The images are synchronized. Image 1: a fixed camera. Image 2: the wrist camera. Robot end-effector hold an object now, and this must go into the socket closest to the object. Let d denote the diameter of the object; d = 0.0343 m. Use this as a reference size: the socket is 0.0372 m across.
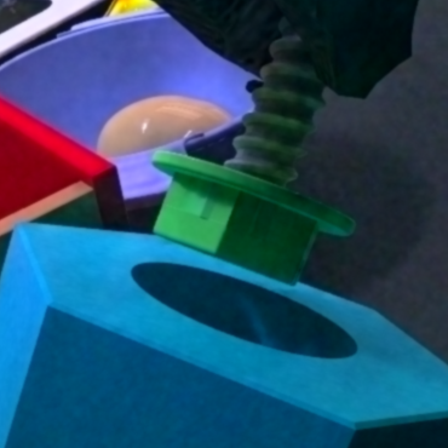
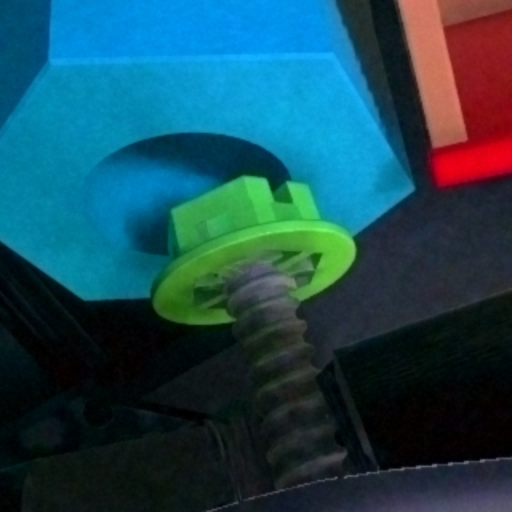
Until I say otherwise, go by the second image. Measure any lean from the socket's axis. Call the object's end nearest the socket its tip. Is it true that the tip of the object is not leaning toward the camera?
No
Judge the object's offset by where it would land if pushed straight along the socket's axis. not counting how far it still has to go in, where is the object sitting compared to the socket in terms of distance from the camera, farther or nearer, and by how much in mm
nearer, 1.3 mm
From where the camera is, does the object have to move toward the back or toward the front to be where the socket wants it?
back
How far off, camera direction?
1.3 mm too close to the camera.
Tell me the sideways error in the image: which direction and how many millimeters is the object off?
Right, 8.1 mm
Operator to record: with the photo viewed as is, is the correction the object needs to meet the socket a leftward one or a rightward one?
Leftward
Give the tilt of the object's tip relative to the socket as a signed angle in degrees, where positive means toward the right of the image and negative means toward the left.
-10°
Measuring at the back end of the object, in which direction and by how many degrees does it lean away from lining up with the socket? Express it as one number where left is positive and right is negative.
-10°
